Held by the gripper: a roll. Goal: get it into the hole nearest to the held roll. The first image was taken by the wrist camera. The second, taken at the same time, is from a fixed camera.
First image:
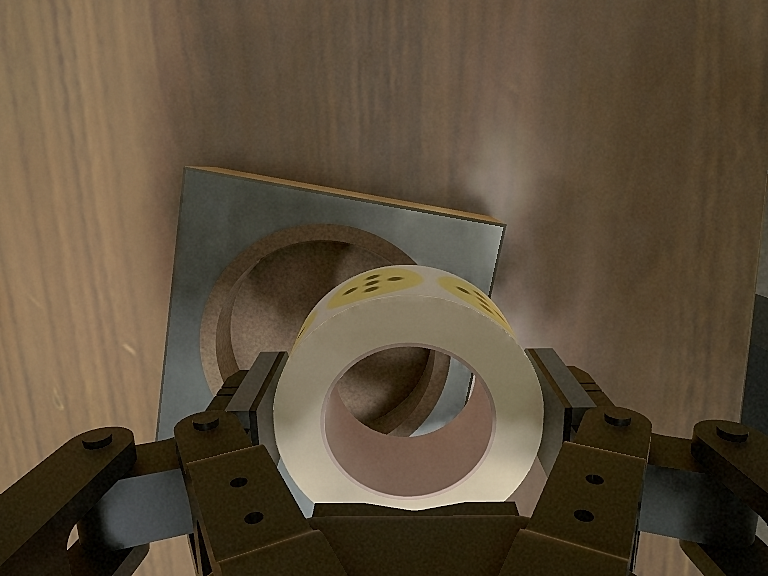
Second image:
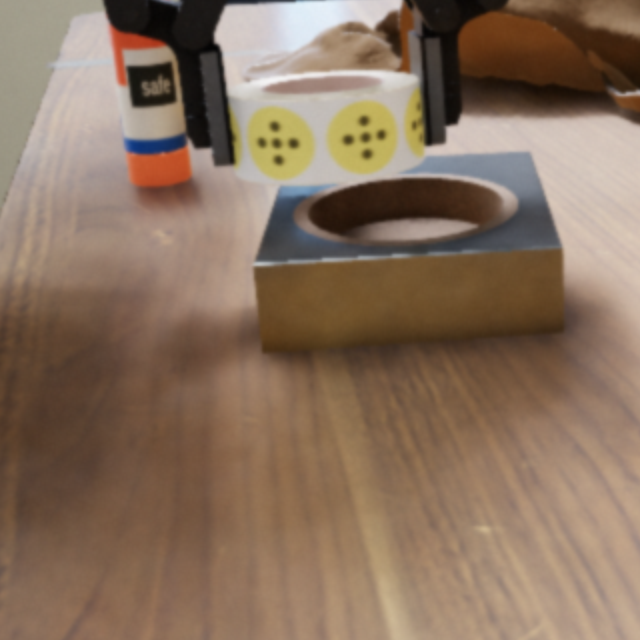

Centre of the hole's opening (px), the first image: [325, 349]
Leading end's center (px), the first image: [405, 374]
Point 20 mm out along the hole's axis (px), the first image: [316, 371]
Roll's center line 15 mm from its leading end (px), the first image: [406, 399]
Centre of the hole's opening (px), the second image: [407, 206]
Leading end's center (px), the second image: [331, 164]
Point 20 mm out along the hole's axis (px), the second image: [403, 152]
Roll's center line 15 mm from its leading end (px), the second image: [327, 120]
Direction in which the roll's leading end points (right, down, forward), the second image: [0.04, 0.96, 0.26]
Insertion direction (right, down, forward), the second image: [0.00, 0.94, 0.34]
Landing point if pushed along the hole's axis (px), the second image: [335, 212]
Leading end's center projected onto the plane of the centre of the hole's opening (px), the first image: [404, 354]
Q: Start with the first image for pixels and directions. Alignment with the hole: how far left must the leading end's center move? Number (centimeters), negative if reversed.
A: 2.44
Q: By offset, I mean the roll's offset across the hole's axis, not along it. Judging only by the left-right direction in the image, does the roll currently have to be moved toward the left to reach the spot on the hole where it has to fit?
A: Yes
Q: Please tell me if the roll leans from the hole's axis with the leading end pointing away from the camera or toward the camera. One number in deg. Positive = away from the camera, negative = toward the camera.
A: -5
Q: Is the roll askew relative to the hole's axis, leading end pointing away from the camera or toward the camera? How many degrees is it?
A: Toward, 5 deg
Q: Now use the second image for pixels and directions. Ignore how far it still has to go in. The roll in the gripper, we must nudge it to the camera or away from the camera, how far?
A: Away from the camera, 1.5 mm.
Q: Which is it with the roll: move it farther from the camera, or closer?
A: Move it farther from the camera, 1.5 mm.
